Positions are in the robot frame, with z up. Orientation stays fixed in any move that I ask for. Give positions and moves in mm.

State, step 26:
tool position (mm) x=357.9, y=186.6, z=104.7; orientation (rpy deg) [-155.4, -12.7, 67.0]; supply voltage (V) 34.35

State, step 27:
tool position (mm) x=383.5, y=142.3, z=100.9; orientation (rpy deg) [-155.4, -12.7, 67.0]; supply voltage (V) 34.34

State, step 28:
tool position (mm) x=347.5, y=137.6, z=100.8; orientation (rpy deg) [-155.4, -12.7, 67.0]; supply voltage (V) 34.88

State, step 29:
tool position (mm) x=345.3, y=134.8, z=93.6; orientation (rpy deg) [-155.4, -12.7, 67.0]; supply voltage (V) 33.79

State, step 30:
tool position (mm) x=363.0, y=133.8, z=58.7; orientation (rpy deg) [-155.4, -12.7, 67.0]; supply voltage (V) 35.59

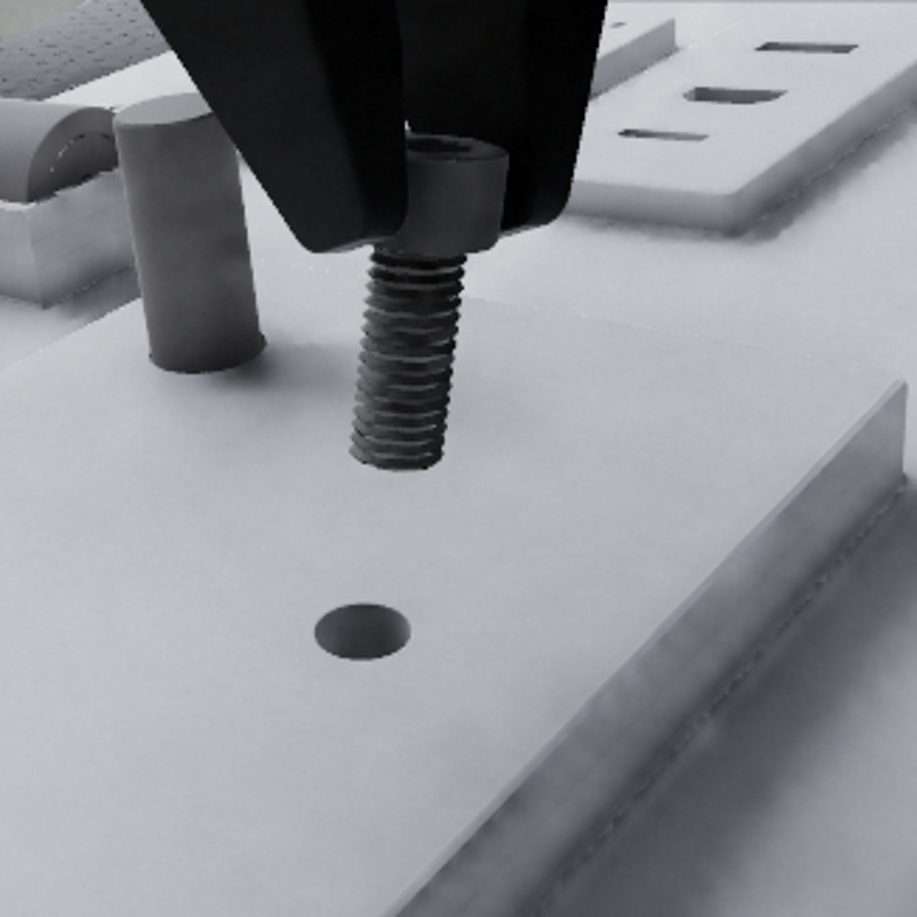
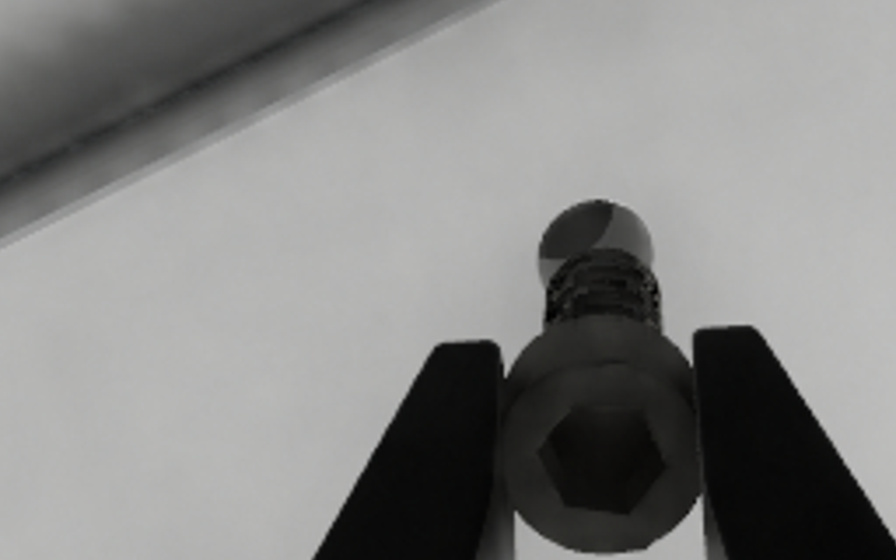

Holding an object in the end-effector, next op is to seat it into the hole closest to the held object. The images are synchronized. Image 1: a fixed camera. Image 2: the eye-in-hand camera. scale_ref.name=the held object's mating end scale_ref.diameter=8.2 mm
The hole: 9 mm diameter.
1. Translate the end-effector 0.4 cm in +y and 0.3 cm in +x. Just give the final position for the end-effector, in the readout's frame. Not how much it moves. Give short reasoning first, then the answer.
Now at x=363.0, y=133.8, z=58.7
Move by x=3.0, y=4.0, z=0.0
x: 363.0 + 3.0 = 366.0
y: 133.8 + 4.0 = 137.8
z: 58.7 + 0.0 = 58.7
Answer: x=366.0, y=137.8, z=58.7

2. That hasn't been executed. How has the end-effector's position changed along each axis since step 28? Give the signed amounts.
x=15.5, y=-3.8, z=-42.1
